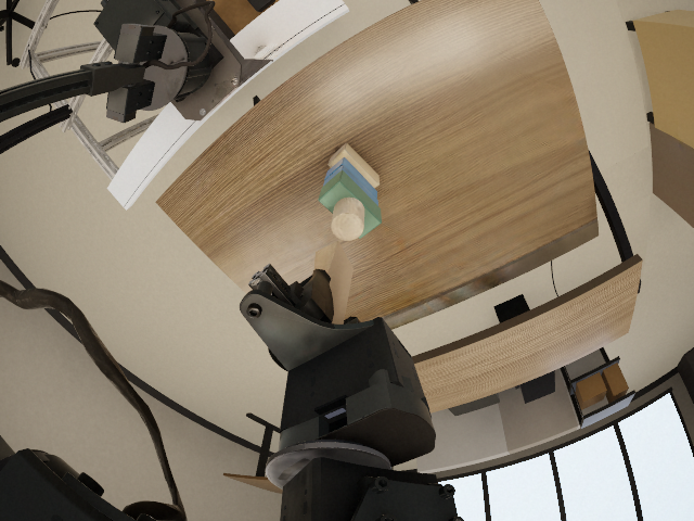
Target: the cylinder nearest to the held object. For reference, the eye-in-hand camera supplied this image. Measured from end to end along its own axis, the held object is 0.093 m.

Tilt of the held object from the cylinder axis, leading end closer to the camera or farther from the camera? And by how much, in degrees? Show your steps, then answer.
Leading end at [335, 259]
50 mm back along its center line: [332, 292]
If it were straight, that would be at [329, 305]
The difference has a component of 11.8 px closer to the camera
At about 1.05 px/mm, that's 11.8 / 1.05 = 11.2 mm
Its back end leans asin(11.2 / 50) = 13° that way, so its leading end points farther from the camera
Answer: Farther, 13°
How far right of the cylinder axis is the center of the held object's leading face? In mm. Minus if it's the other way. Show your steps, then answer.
Leading end at [335, 259], cylinder at [347, 227]
Gap along the axis ≈ 36.8 mm
Pushed straight on, it lands at [339, 234]
Its miss has a component of 6.8 px left
Scale that way ≈ 1.12 px/mm
Offset = 6.8 / 1.12 = 6.1 mm
Answer: -6.1
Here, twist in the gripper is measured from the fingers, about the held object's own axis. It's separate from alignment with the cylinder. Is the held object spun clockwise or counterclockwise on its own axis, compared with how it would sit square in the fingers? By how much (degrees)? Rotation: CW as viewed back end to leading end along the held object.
Clockwise, 8°
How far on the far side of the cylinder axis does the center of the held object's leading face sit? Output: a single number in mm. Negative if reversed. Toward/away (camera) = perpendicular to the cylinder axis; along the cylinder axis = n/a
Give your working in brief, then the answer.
Leading end at [335, 259], cylinder at [347, 227]
Gap along the axis ≈ 36.8 mm
Pushed straight on, it lands at [339, 234]
Its miss has a component of 7.6 px farther from the camera
Scale that way ≈ 0.94 px/mm
Offset = 7.6 / 0.94 = 8.1 mm
Answer: +8.1
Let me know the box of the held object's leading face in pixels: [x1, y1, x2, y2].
[317, 240, 353, 277]
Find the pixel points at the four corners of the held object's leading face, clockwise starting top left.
[317, 249], [338, 240], [353, 268], [333, 277]
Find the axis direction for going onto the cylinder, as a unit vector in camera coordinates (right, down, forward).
[0.06, -0.62, 0.79]
